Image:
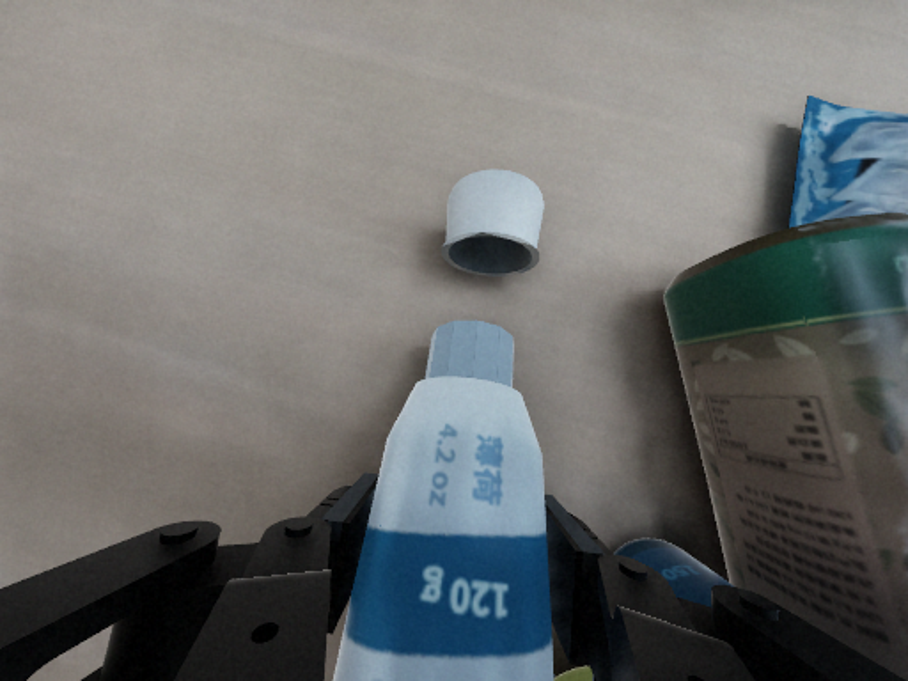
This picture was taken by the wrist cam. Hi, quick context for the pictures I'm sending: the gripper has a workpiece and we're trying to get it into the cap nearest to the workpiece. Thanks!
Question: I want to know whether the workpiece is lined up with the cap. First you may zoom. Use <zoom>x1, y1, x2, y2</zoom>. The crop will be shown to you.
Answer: <zoom>260, 90, 820, 650</zoom>
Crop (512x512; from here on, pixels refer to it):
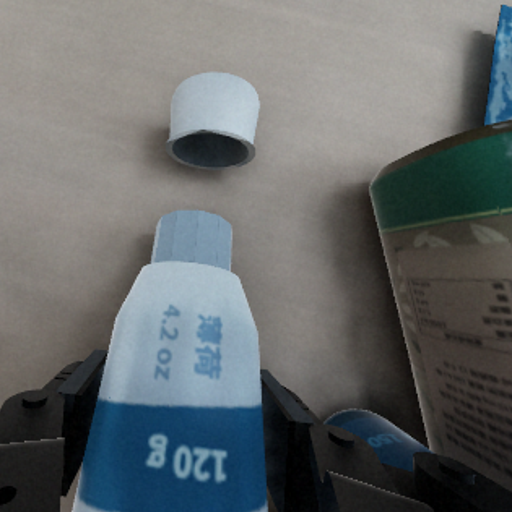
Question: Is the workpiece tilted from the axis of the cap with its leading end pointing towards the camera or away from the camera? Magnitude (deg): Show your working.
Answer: If it were straight, the workpiece would be seen about 81° from end-on
It's seen about 62° from end-on
Its back end leans 81 - 62 = 19° towards the camera, so its leading end points away from the camera
Answer: 19 deg away
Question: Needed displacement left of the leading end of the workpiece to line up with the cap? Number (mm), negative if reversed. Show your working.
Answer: Leading end at (194, 228), cap at (209, 152)
Gap along the axis ≈ 34.8 mm
Pushed straight in, it lands at (202, 154)
Its miss has a component of 6.6 px left
Scale that way ≈ 2.22 px/mm
Offset = 6.6 / 2.22 = 3.0 mm
Answer: -3.0
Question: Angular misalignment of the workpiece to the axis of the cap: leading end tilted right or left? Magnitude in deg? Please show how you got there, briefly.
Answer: Leading end at (194, 228)
50 mm back along its center line: (182, 354)
If it were straight, that would be at (181, 348)
The difference has a component of 2.8 px right
At about 2.64 px/mm, that's 2.8 / 2.64 = 1.1 mm
Its back end leans asin(1.1 / 50) = 1° that way, so its leading end points left
Answer: 1 deg left
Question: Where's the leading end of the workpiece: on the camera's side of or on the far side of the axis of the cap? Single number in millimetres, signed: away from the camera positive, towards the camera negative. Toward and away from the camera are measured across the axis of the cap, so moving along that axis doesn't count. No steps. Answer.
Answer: 2.1
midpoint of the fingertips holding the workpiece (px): (177, 391)
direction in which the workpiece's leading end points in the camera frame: [0.11, -0.88, 0.46]
